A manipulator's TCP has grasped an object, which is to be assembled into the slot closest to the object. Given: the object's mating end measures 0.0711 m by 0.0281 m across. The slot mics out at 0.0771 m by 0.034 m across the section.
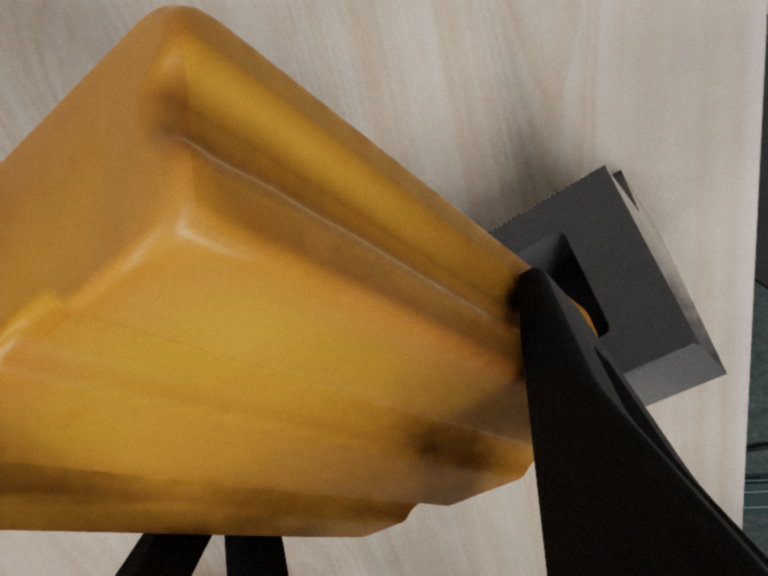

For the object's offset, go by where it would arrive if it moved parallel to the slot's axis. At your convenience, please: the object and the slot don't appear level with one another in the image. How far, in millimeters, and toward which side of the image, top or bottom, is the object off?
Toward the bottom, 22 mm
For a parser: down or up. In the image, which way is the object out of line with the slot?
down
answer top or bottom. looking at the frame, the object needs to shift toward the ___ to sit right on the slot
top
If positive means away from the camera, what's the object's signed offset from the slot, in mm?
-31 mm
